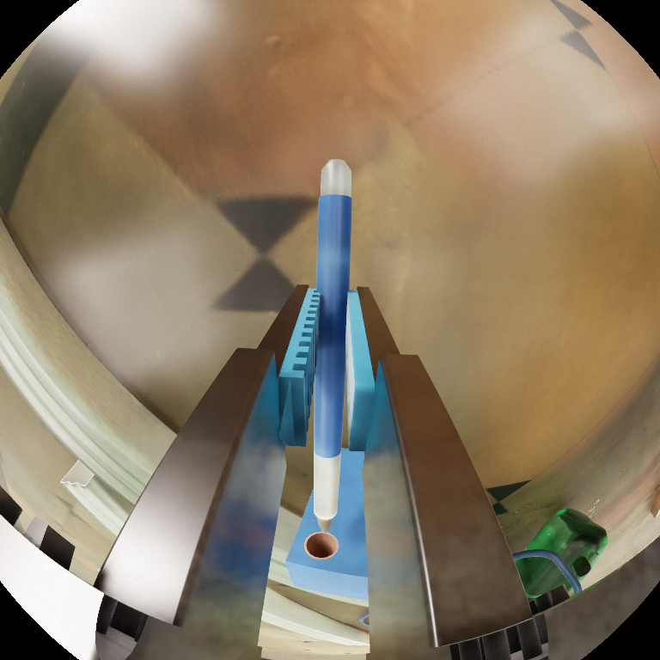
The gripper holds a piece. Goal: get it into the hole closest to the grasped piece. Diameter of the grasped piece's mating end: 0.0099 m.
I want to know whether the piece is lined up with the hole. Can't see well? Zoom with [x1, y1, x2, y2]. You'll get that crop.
[260, 480, 360, 580]
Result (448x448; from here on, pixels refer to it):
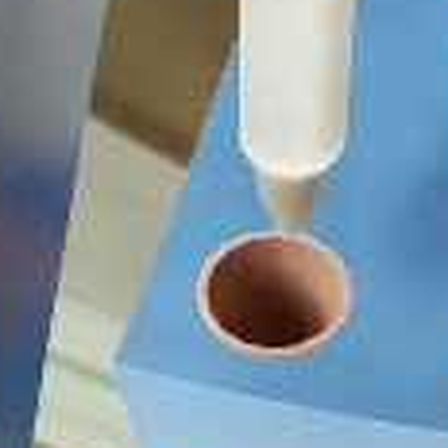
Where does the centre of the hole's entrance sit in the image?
[274, 291]
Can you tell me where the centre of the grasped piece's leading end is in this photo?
[288, 236]
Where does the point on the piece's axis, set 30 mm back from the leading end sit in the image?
[295, 48]
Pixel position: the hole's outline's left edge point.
[205, 293]
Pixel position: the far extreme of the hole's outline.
[271, 236]
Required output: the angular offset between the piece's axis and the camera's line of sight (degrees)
36.3 degrees
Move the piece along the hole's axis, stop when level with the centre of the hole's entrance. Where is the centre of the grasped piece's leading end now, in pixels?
[291, 290]
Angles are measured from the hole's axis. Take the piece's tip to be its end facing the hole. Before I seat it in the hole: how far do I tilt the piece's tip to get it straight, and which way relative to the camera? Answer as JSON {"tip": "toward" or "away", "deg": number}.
{"tip": "away", "deg": 7.7}
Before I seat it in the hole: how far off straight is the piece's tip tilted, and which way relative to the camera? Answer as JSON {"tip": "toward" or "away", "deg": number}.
{"tip": "toward", "deg": 7.7}
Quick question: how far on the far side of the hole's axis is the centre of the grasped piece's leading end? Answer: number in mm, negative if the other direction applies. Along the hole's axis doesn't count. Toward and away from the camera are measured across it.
0.0
